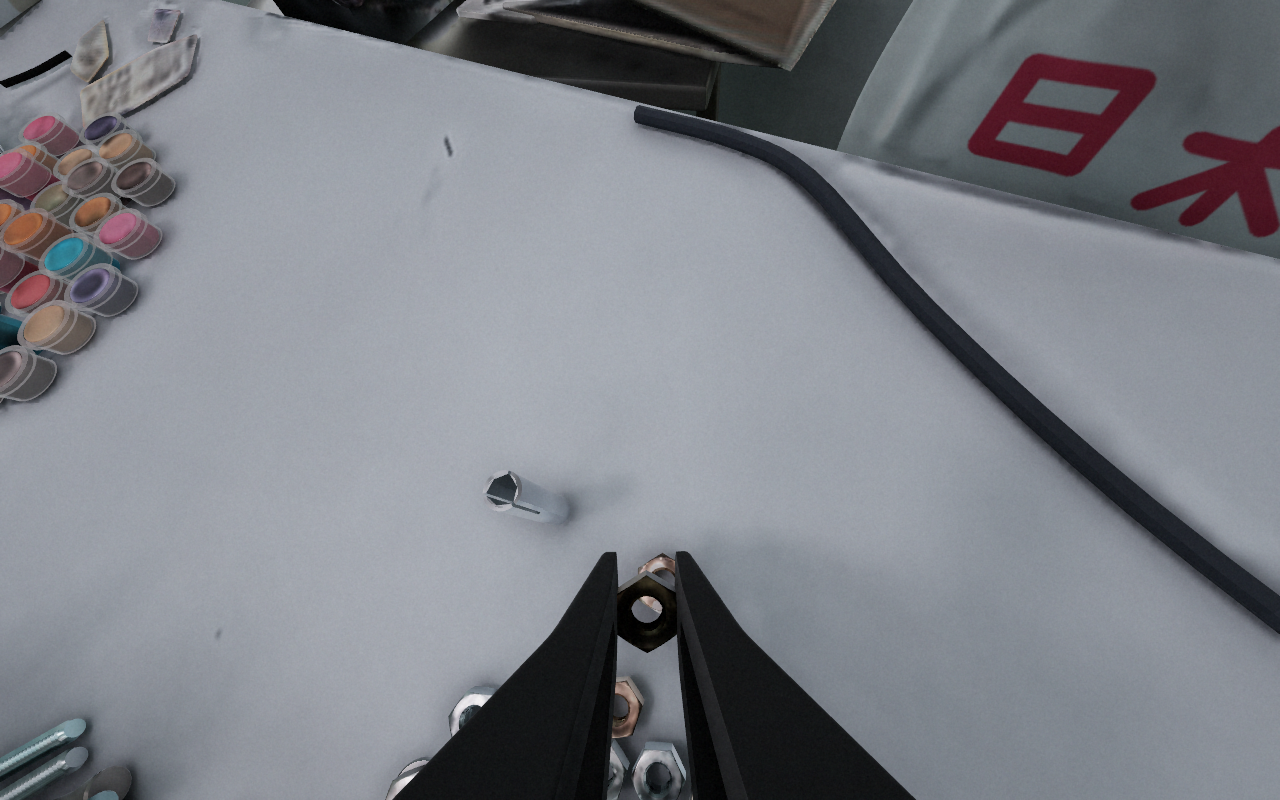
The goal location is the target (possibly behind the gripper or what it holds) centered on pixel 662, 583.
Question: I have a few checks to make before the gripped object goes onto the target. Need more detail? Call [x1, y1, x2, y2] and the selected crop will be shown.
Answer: [560, 520, 730, 690]
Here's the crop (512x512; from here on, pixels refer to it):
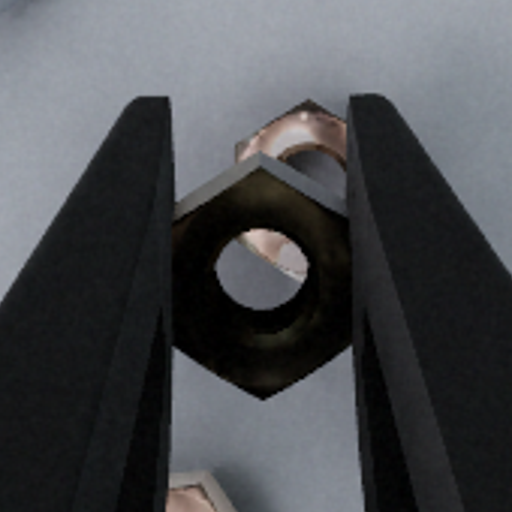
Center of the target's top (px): (310, 192)
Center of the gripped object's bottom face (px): (261, 256)
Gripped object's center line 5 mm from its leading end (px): (261, 276)
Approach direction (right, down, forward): [0.11, 0.35, 0.93]
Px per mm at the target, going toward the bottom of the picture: 10.5
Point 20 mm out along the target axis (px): (295, 203)
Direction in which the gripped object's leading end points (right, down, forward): [0.01, 0.17, 0.99]
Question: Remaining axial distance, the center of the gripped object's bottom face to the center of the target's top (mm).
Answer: Unclear from nearly end-on: probably 23 to 39 mm. A side view would settle it.
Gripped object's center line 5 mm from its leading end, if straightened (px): (255, 263)
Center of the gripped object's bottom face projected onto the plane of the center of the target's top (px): (288, 230)
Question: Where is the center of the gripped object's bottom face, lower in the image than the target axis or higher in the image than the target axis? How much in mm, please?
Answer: Lower, 3.6 mm
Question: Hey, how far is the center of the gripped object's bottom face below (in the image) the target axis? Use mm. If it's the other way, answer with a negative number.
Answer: 3.6
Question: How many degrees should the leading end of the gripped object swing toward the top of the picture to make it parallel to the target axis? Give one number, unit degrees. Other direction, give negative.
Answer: -11
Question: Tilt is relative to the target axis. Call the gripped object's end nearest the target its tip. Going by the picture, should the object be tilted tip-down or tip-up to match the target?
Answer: tip-down
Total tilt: 12 degrees
